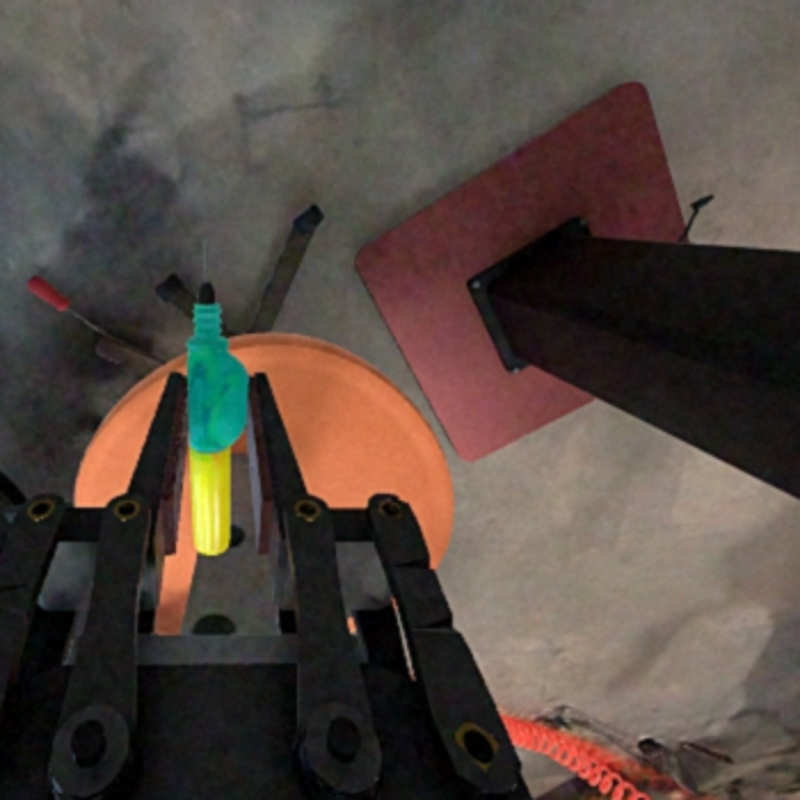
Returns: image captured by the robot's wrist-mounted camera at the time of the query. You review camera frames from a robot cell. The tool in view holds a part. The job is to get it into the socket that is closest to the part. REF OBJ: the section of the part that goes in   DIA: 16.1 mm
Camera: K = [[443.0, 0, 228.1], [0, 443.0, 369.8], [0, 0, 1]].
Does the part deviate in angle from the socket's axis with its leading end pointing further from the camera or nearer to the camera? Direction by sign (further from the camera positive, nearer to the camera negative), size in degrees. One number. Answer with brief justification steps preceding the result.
If it were straight, the part would be seen about 48° from end-on
It's seen about 53° from end-on
Its tail end leans 53 - 48 = 5° further from the camera, so its leading end points nearer to the camera
So: -5

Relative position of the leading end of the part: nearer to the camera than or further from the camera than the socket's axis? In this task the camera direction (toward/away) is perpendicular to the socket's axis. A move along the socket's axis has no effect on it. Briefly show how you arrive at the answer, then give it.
Leading end at (212, 548), socket at (214, 632)
Gap along the axis ≈ 34.6 mm
Pushed straight in, it lands at (214, 608)
Its miss has a component of 24.3 px further from the camera
Scale that way ≈ 1.93 px/mm
Offset = 24.3 / 1.93 = 12.6 mm
So: Further

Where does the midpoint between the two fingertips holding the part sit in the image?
(217, 400)

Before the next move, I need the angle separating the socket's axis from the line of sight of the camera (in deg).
40

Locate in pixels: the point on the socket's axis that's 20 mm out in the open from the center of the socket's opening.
(212, 597)

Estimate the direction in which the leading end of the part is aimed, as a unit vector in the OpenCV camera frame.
[0.01, 0.96, 0.27]
